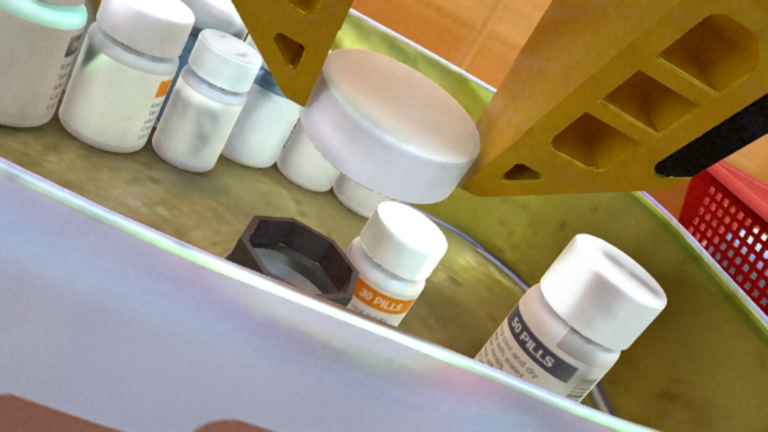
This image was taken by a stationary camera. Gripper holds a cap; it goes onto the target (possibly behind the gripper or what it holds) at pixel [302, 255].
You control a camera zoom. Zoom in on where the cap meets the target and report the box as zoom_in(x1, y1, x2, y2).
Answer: zoom_in(190, 100, 500, 410)
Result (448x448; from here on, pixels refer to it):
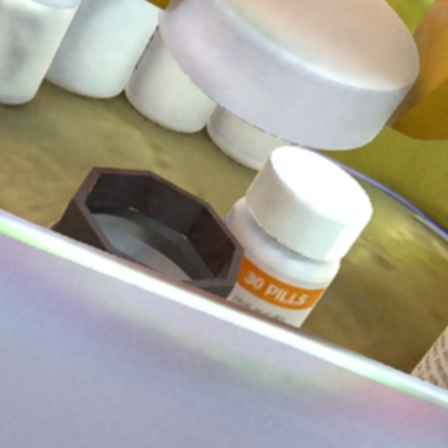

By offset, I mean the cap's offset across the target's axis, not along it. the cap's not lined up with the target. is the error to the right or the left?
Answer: to the right

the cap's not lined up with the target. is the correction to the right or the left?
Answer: to the left

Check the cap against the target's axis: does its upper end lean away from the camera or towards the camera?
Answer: Towards

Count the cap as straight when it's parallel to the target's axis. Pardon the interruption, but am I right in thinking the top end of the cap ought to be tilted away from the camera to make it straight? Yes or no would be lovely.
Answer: Yes

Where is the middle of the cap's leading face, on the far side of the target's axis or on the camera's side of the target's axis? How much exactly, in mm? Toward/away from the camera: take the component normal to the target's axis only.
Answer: Camera's side, 1.3 mm
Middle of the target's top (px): (162, 224)
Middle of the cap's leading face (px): (272, 65)
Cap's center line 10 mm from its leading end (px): (308, 4)
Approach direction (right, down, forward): [-0.49, 0.78, 0.40]
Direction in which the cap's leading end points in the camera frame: [-0.47, 0.70, 0.53]
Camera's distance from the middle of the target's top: 14.4 cm
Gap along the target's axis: 29.9 mm
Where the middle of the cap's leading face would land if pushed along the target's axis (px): (170, 234)
